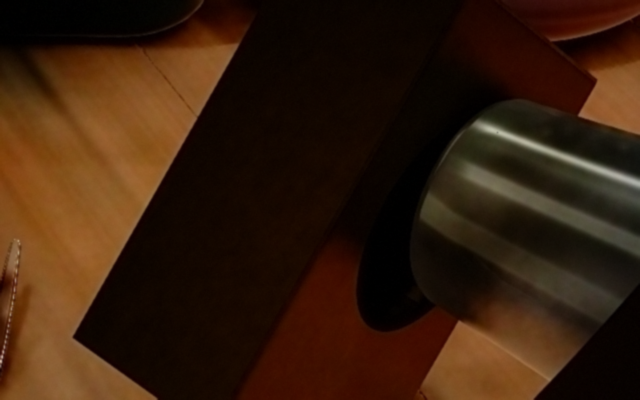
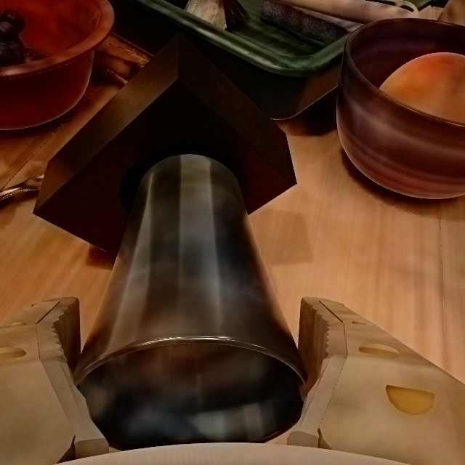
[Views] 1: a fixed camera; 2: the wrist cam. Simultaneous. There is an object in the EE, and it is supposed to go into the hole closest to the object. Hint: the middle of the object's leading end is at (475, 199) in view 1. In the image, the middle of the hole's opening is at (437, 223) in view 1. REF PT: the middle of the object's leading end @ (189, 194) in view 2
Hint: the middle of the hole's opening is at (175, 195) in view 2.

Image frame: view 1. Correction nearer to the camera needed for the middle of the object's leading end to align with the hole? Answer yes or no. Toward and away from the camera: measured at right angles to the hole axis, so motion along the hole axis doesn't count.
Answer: yes
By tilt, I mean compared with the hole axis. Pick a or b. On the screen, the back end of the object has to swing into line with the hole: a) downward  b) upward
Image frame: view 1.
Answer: a
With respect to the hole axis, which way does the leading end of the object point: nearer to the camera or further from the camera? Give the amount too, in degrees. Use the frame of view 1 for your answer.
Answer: further, 5 deg
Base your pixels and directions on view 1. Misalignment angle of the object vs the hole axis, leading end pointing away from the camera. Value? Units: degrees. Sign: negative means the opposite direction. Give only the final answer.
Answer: 5
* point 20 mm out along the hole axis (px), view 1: (509, 267)
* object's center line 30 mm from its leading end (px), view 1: (588, 252)
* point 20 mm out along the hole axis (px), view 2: (174, 226)
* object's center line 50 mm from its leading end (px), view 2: (189, 272)
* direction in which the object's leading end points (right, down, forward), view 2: [-0.06, -0.68, 0.73]
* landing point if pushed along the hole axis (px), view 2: (189, 188)
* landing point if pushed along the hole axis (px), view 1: (459, 190)
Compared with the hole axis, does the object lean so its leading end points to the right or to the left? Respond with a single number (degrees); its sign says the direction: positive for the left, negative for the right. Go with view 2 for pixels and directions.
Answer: 0
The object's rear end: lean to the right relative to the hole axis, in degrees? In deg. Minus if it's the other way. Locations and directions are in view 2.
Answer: 0
